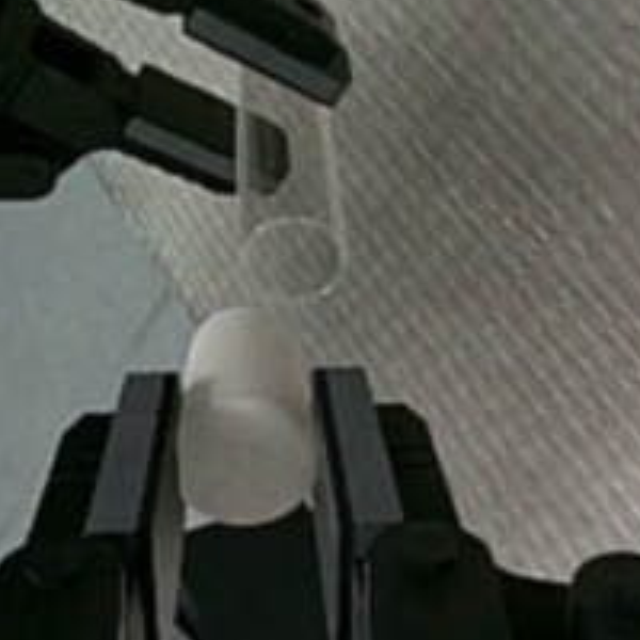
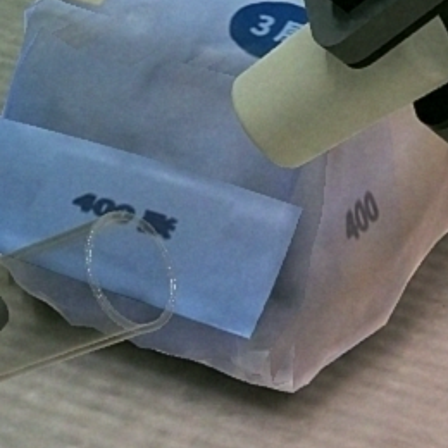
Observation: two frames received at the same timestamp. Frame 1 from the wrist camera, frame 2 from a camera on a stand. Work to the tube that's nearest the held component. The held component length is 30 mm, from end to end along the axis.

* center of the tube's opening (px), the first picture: (293, 263)
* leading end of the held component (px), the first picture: (244, 351)
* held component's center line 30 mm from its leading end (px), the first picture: (244, 467)
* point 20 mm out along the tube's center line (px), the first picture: (298, 337)
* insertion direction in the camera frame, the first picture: [-0.07, -0.62, 0.78]
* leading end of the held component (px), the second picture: (264, 124)
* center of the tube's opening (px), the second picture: (134, 270)
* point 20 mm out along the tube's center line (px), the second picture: (227, 236)
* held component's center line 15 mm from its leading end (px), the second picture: (340, 74)
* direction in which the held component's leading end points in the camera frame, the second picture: [-0.81, 0.46, 0.37]
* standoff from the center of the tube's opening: 3.44 cm
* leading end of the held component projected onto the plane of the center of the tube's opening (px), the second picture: (102, 189)
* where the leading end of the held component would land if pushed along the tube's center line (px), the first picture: (243, 217)
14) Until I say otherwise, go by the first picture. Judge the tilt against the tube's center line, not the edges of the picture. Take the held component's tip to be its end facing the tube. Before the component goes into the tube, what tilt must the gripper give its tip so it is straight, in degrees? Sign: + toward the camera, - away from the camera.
+14°
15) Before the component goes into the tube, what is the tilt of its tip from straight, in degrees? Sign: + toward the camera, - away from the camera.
-14°
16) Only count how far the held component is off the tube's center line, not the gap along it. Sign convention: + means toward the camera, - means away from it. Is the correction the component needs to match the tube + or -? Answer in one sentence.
The correction is -.
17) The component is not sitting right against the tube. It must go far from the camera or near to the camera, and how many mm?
Far from the camera, by 10.9 mm.
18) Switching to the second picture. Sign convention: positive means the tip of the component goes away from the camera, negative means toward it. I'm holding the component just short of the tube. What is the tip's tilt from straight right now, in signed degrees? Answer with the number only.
-9
